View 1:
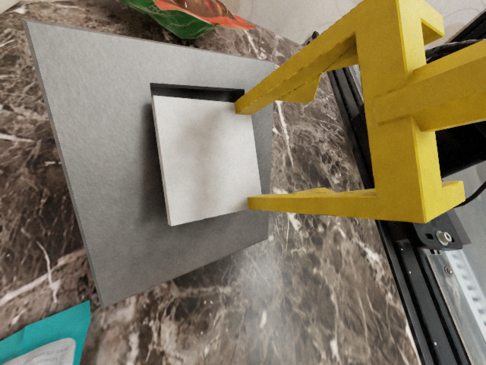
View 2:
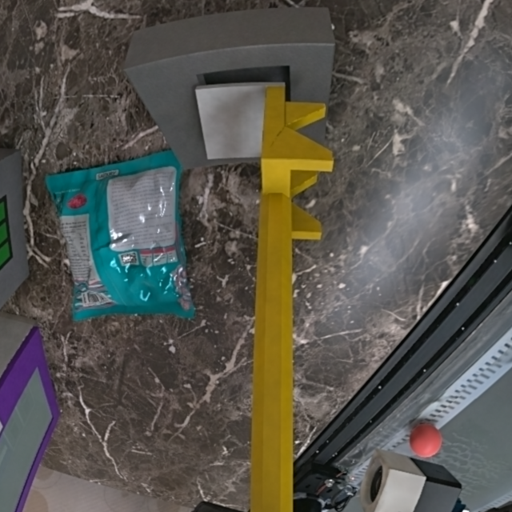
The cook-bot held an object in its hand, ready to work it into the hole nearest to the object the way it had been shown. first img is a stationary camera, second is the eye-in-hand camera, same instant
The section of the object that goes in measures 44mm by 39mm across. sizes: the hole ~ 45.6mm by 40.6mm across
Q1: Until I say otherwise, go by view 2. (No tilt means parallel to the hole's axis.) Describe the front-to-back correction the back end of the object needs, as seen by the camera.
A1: Leaning away from the camera
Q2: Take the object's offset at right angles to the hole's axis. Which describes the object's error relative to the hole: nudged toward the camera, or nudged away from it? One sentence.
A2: It's nudged away from the camera.
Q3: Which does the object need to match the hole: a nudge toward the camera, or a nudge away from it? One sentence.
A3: It needs a nudge toward the camera.
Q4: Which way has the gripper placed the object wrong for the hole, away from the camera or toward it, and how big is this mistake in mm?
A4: Away from the camera, 5 mm.
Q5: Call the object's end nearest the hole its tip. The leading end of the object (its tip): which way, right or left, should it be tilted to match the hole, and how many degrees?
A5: Left, 3°
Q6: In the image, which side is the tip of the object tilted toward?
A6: Right
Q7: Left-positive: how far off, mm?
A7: 2 mm
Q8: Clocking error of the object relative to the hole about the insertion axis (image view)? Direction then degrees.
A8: CW 3 deg
